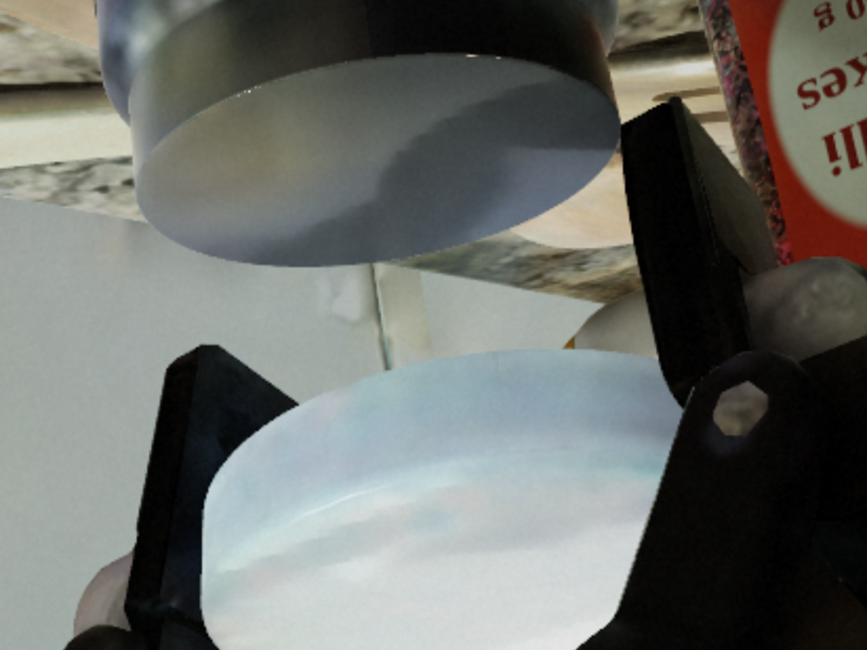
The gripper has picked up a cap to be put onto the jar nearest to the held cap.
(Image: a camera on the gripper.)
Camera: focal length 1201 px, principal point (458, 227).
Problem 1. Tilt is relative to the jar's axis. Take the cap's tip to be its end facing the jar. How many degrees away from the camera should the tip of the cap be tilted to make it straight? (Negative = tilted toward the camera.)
-19°
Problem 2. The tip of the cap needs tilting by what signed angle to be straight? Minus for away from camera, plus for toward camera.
+19°
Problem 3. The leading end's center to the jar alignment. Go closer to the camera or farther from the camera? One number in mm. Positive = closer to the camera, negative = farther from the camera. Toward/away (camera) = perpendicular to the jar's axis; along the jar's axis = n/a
+6.2
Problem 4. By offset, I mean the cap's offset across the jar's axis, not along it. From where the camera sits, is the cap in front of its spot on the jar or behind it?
behind
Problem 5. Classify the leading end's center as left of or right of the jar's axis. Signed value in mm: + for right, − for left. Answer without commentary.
+7.0
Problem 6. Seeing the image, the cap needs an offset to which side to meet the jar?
The left
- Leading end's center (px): (499, 510)
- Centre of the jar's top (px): (384, 181)
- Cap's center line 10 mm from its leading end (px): (508, 595)
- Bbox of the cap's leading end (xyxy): [205, 346, 789, 624]
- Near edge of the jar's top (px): (358, 64)
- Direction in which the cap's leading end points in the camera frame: [-0.08, -0.77, 0.64]
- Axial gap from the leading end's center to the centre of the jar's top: 39.7 mm
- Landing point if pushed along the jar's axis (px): (443, 192)
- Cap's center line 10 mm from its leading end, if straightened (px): (514, 601)
